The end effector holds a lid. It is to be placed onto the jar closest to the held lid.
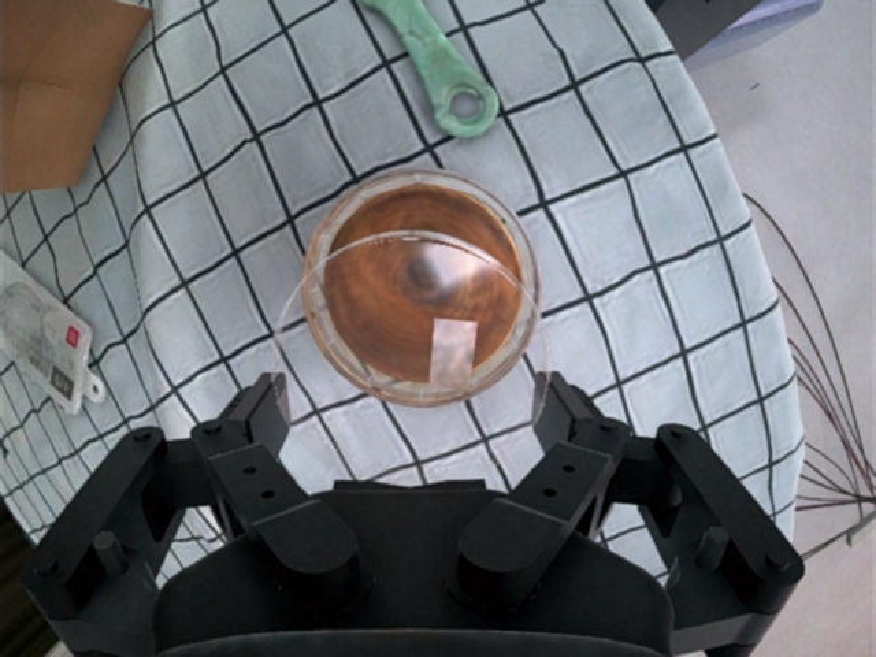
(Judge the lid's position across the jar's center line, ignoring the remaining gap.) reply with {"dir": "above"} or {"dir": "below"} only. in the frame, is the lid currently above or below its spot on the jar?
{"dir": "below"}
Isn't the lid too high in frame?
No
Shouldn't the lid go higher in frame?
Yes
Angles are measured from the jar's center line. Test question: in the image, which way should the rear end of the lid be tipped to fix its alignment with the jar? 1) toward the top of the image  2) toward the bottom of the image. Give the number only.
1
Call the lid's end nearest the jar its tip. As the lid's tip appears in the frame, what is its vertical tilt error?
Tip tilted up
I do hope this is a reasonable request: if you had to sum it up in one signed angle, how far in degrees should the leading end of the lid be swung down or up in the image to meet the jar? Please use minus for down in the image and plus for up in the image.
-6.5°
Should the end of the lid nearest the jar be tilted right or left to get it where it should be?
right
